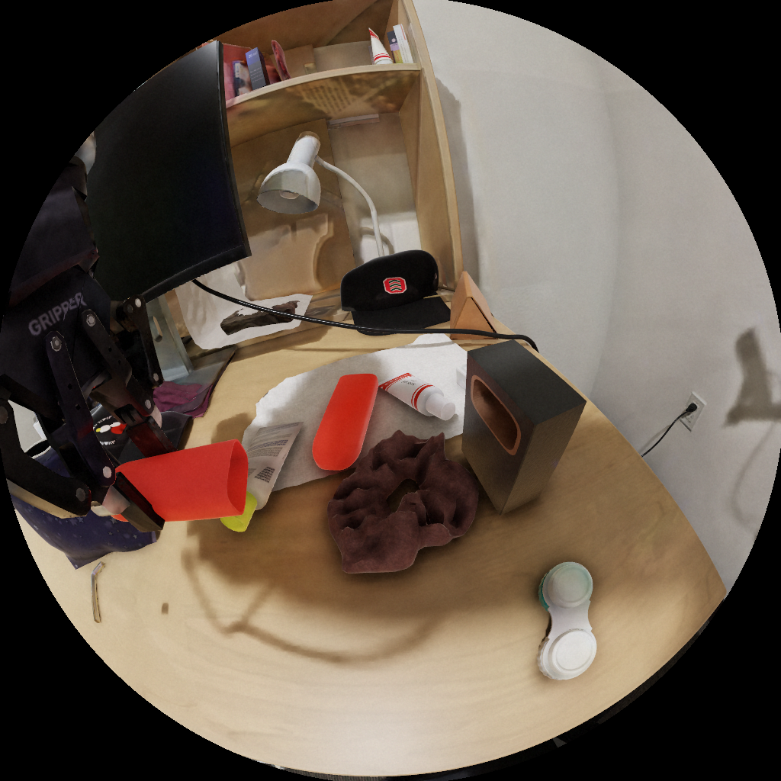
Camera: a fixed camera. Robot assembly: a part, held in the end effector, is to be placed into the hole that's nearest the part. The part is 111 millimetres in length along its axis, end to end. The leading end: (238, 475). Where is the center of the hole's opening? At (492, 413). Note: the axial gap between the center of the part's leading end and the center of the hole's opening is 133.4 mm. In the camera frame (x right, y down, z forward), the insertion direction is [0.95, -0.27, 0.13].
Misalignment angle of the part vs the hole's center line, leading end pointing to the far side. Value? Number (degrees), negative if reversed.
+3
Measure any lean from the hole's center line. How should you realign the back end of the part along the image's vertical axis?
Tilt it down
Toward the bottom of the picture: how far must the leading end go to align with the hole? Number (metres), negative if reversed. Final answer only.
+0.006
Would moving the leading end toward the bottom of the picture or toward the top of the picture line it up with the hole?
down
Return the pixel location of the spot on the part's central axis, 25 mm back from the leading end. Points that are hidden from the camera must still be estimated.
(199, 481)
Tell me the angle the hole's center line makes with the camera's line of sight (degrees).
64 degrees
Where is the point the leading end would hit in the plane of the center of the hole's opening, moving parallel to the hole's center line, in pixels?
(490, 402)
